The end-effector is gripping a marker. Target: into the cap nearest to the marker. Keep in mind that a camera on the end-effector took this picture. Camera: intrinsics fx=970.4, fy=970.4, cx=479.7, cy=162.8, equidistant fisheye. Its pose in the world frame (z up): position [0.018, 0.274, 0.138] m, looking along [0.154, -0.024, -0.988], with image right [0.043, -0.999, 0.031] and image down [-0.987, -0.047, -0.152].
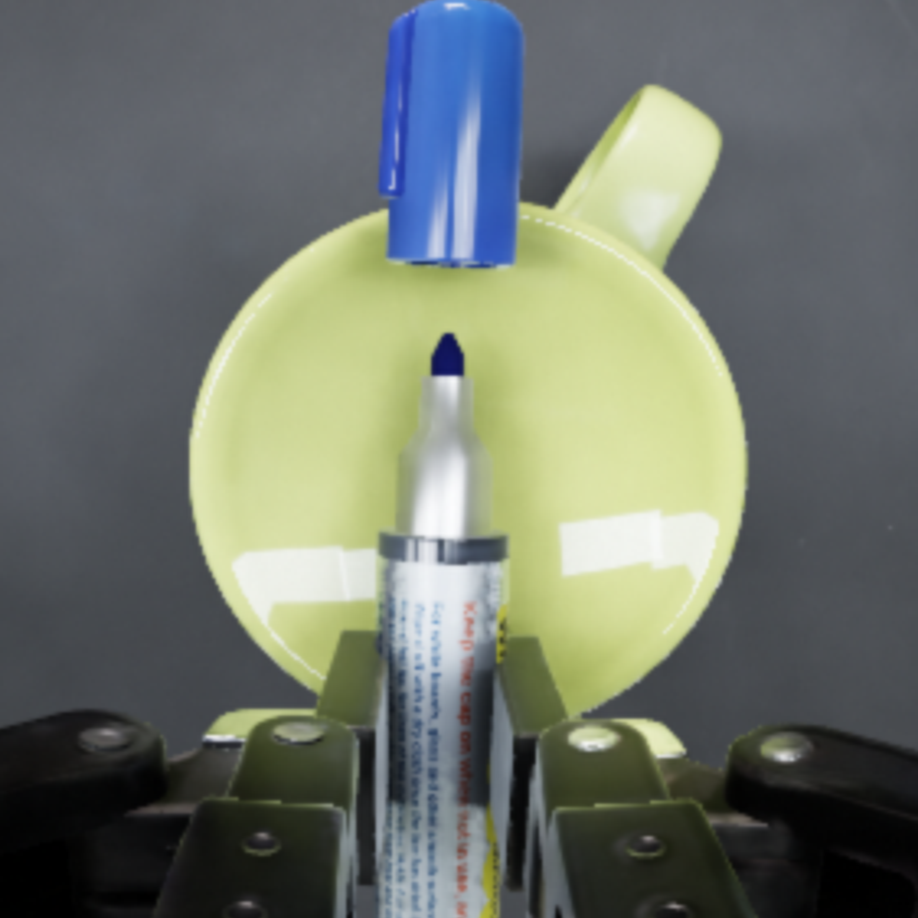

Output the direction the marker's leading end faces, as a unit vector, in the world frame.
[0.99, 0.02, -0.11]

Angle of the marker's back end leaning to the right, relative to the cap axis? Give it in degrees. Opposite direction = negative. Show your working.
Leading end at (448, 331)
50 mm back along its center line: (440, 690)
If it were straight, that would be at (434, 677)
The difference has a component of 5.9 px to the right
At about 7.24 px/mm, that's 5.9 / 7.24 = 0.8 mm
Its back end leans asin(0.8 / 50) = 1° that way, so its leading end points to the left
Answer: +1

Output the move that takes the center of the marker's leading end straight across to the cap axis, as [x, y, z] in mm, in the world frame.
[0.0, 0.1, 1.8]

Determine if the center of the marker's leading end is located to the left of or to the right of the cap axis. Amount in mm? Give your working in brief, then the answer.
Leading end at (448, 331), cap at (450, 264)
Gap along the axis ≈ 9.2 mm
Pushed straight in, it lands at (451, 265)
Its miss has a component of 0.8 px to the right
Scale that way ≈ 7.34 px/mm
Offset = 0.8 / 7.34 = 0.1 mm
Answer: Right, 0.1 mm

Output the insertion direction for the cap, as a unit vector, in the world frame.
[1.00, 0.00, 0.00]

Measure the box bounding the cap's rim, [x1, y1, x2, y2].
[402, 261, 499, 267]

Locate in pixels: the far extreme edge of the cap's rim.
(450, 266)

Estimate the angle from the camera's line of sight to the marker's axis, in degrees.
85°

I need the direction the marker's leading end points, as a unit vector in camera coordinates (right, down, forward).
[0.02, -0.96, 0.26]

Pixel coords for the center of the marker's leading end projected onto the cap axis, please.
(447, 332)
